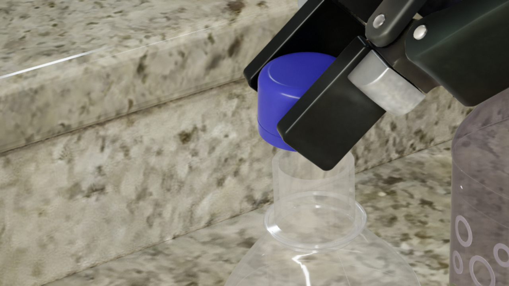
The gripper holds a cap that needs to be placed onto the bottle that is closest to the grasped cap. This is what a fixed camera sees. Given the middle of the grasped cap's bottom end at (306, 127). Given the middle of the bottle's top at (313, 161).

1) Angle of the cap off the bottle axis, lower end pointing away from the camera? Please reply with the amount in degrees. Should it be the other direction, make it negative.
2
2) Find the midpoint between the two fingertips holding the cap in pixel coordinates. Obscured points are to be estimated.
(283, 122)
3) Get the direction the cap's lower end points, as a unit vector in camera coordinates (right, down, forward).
[0.03, 0.85, 0.52]
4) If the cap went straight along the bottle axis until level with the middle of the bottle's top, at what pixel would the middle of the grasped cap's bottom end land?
(307, 151)
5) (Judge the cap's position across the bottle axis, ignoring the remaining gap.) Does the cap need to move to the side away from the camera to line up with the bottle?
No
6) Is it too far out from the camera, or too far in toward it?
Too far out from the camera, 6.4 mm.
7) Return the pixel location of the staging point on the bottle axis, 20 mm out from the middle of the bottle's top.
(311, 103)
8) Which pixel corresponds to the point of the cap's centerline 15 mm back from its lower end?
(305, 84)
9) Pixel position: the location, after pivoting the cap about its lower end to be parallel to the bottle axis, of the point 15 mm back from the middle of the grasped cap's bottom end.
(304, 83)
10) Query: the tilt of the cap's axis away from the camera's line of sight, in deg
59°
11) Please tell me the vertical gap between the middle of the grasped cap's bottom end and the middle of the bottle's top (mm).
8.5 mm
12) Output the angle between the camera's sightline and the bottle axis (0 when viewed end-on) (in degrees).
59°
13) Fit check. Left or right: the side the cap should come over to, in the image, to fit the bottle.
Right
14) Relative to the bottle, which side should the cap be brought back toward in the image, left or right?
Right
